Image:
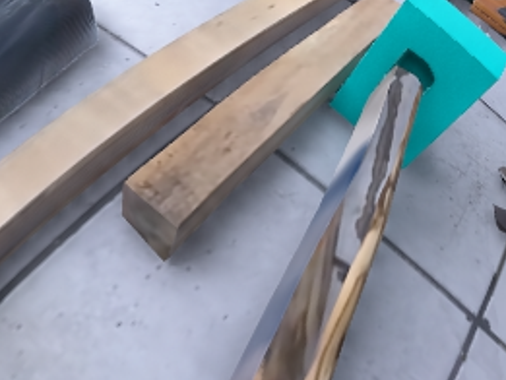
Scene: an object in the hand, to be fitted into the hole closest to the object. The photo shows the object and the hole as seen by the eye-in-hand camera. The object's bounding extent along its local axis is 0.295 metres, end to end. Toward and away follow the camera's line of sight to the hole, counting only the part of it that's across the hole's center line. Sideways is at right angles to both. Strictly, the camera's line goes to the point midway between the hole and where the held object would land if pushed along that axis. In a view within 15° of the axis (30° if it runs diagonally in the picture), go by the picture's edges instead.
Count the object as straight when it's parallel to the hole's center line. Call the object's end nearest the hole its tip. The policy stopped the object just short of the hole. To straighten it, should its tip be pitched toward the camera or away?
Its tip should be pitched away from the camera.
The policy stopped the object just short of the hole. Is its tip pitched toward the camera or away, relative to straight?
Its tip is pitched toward the camera.
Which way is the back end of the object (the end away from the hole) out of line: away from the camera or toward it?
Away from the camera
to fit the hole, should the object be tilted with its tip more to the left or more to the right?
right
